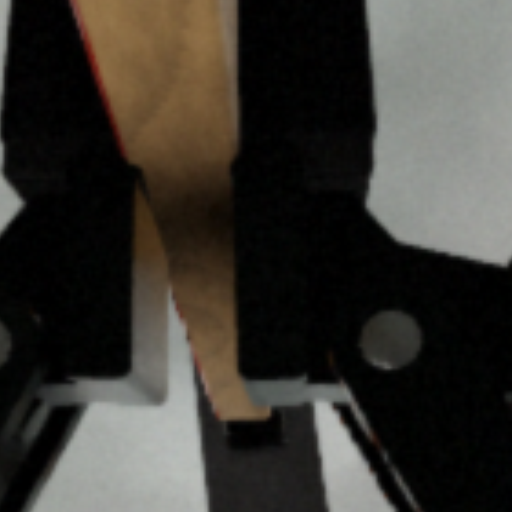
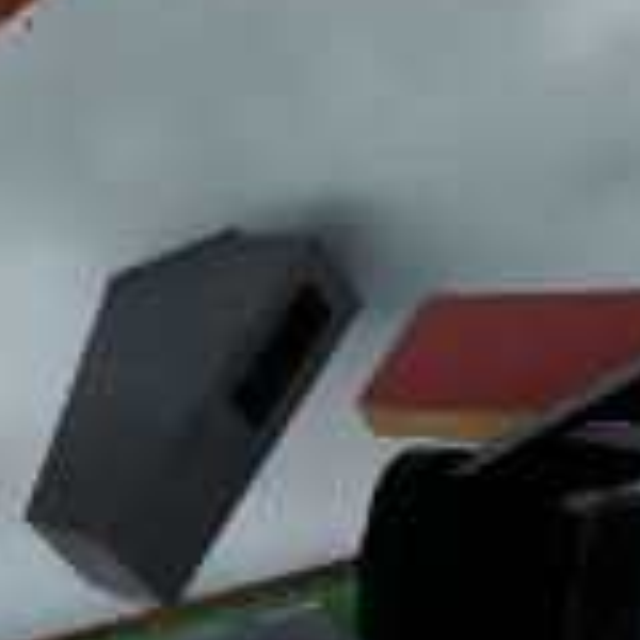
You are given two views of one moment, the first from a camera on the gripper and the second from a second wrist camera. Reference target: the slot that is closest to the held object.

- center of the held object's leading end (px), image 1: [243, 334]
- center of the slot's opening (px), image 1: [247, 368]
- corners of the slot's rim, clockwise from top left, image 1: [210, 294], [266, 287], [286, 444], [227, 451]
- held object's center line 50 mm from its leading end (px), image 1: [218, 194]
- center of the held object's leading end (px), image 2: [399, 363]
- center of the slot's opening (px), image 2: [282, 353]
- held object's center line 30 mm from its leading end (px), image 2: [571, 366]
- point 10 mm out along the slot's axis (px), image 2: [325, 357]
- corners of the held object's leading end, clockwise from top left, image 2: [424, 293], [443, 326], [372, 438], [350, 403]
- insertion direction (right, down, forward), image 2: [-0.69, 0.08, 0.72]
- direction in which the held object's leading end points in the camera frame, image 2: [-0.71, 0.14, 0.69]
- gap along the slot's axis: 25.6 mm
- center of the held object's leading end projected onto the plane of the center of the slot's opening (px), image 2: [283, 352]
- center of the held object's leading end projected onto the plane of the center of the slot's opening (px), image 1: [247, 367]
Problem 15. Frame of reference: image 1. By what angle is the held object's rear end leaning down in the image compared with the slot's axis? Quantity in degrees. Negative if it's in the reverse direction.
-3
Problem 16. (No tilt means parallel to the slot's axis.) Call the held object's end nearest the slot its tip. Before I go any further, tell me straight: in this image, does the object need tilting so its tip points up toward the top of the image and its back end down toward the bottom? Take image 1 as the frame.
Yes
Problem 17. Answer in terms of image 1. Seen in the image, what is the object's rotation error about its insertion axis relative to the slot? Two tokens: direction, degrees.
clockwise 6
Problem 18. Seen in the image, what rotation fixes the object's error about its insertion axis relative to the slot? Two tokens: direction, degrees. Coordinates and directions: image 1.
anticlockwise 6
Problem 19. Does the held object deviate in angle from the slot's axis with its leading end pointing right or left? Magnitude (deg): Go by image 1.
right, 1°
